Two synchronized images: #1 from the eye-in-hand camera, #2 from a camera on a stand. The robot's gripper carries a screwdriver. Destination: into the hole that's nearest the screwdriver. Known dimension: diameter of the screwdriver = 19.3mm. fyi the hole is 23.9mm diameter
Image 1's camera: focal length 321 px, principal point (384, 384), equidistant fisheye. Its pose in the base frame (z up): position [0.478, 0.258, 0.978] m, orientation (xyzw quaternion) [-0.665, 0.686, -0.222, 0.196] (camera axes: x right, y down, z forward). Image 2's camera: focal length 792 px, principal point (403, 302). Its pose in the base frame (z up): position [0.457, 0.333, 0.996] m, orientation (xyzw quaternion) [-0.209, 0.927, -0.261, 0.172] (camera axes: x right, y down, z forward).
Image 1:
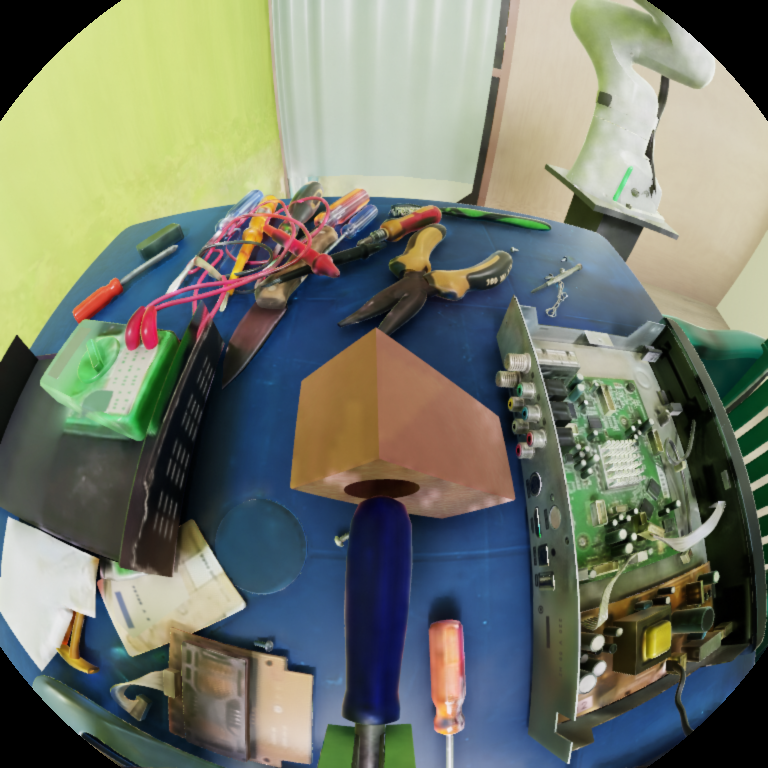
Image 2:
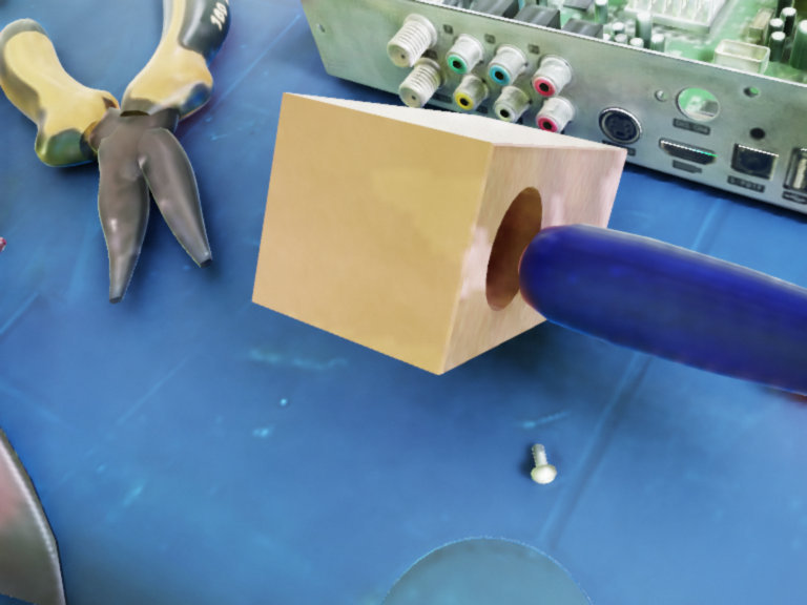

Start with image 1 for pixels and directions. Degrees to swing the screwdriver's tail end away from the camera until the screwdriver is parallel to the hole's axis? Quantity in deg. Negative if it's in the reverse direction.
8

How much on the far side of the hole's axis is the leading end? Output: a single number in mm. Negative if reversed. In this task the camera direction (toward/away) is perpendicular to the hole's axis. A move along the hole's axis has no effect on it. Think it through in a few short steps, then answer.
Image 1: leading end at (382, 499), hole at (381, 490)
Image 2: leading end at (528, 262), hole at (515, 249)
Let g be the gap along the axis, d the offset away from image 1's camera, and s the offset to the right in image 1
s ≈ 0.1 mm
In image 1 it looks 3.1 mm out along the axis: 0.96 g + 0.26 d = 3.1
In image 2 it looks 1.4 mm across the axis (down is positive): 0.53 d - 0.85 s = 1.4
Solving: g = 2.5 mm, d = 2.8 mm
So: 2.8
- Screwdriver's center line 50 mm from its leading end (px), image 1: (373, 657)
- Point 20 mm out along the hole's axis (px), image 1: (383, 552)
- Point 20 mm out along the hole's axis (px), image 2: (619, 281)
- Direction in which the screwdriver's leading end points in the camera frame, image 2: [-0.77, -0.28, 0.57]
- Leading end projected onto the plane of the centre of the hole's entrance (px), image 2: (516, 258)
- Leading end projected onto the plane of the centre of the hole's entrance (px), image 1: (382, 492)

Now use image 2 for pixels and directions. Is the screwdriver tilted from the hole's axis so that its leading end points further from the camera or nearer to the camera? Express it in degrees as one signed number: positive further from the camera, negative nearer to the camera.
9

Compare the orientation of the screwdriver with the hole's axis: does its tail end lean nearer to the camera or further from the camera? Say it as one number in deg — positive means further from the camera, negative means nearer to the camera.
-9
